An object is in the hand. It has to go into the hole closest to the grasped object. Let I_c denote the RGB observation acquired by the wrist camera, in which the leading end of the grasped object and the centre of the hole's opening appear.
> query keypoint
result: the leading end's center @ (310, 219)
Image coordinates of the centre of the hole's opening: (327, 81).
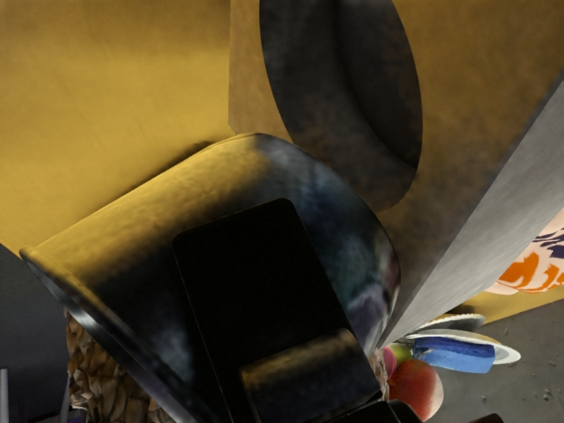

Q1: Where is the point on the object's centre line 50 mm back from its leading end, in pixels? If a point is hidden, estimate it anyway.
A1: (168, 366)
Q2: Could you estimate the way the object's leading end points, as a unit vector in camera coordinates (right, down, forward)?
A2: [0.65, -0.65, 0.39]
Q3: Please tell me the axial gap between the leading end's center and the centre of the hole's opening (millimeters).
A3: 13.3 mm
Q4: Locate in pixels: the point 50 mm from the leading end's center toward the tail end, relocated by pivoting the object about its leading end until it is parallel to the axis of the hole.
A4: (124, 301)
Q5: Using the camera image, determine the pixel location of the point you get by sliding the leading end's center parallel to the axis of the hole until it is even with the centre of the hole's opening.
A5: (353, 200)
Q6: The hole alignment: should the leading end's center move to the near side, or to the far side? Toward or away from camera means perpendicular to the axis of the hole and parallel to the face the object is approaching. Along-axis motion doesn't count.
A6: Near side
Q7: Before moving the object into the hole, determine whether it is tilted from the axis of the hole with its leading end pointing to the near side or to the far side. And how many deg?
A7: Far side, 6 degrees
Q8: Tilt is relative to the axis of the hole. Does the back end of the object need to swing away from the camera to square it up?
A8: Yes
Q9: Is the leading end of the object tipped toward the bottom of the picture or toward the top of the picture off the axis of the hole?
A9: Up
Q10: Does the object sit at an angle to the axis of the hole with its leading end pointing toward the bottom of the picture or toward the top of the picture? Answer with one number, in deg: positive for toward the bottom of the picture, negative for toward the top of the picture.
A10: -19
